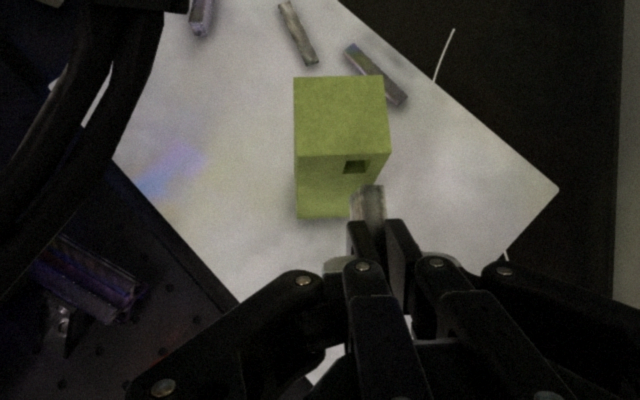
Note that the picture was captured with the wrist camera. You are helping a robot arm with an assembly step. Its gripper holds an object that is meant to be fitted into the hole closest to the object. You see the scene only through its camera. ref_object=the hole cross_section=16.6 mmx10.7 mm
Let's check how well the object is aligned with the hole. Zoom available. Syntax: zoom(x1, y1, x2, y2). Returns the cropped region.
zoom(310, 120, 440, 250)
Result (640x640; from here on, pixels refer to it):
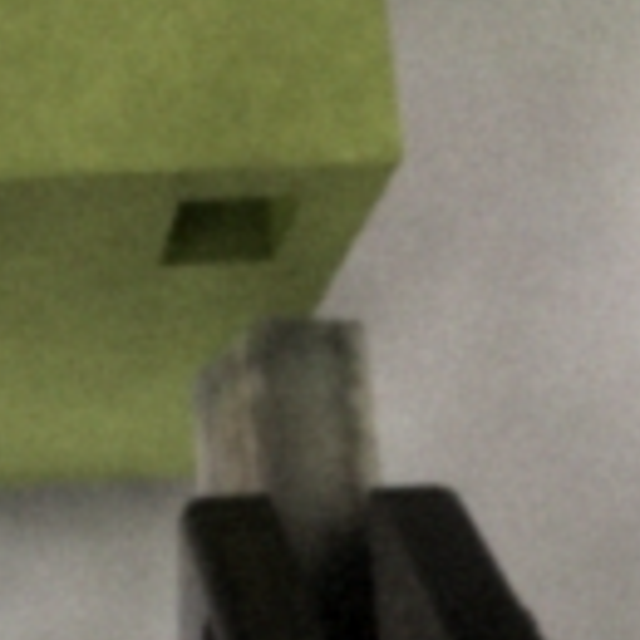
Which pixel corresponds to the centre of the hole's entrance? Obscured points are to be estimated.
(228, 232)
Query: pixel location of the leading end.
(274, 347)
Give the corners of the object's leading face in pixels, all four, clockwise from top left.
(189, 375), (259, 308), (364, 317), (287, 382)
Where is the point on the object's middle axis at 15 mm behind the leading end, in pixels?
(290, 509)
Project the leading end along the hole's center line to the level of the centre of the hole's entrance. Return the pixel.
(263, 240)
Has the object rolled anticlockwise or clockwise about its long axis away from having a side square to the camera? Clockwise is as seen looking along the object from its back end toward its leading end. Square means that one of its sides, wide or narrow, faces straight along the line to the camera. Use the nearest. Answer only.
Clockwise
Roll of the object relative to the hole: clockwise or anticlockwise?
Clockwise
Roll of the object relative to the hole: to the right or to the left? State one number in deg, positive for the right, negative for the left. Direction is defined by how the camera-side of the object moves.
+15
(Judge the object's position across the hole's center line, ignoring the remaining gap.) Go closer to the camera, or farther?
Closer.
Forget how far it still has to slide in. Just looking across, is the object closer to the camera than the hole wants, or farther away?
farther away
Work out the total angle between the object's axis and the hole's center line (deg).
5 degrees
